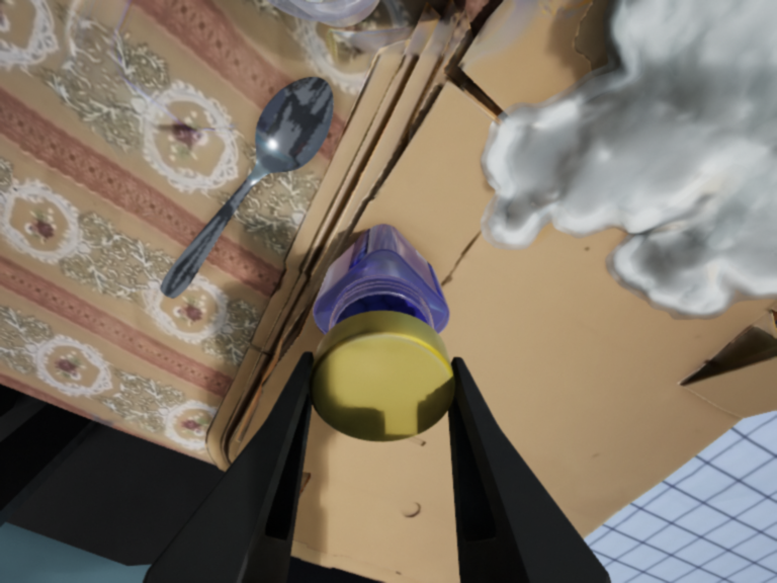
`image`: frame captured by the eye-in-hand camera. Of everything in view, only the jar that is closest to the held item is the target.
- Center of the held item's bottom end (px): (382, 367)
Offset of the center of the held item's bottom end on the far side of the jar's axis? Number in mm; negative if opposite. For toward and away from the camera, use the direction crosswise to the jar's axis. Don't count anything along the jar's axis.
-2.1
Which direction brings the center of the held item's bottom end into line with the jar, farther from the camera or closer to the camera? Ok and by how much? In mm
Farther, 2.1 mm
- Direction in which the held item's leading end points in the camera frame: [-0.02, -0.48, 0.88]
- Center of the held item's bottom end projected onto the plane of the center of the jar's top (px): (382, 334)
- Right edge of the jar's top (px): (433, 338)
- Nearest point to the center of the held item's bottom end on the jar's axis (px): (381, 371)
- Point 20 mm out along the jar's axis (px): (381, 362)
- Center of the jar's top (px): (381, 338)
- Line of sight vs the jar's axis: 33°
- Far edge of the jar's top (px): (381, 380)
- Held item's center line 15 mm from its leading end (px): (382, 392)
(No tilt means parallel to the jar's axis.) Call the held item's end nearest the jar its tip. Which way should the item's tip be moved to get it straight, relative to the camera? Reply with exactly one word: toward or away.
away
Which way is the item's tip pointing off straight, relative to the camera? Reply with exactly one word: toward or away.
toward
